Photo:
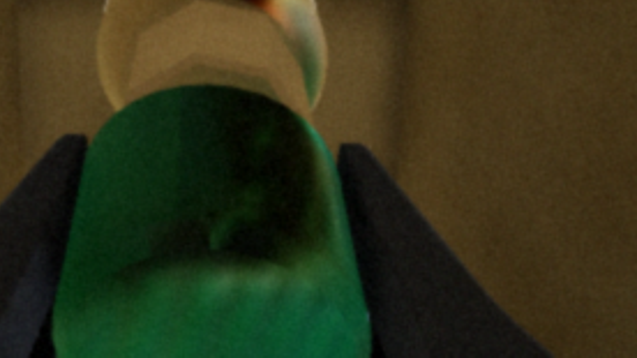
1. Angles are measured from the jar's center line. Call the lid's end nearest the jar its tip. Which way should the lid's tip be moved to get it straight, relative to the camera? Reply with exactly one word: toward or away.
away

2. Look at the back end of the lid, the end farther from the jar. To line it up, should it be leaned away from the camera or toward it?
Toward it

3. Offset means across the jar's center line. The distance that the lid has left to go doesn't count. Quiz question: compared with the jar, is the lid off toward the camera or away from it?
Away from it

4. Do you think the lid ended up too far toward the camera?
No
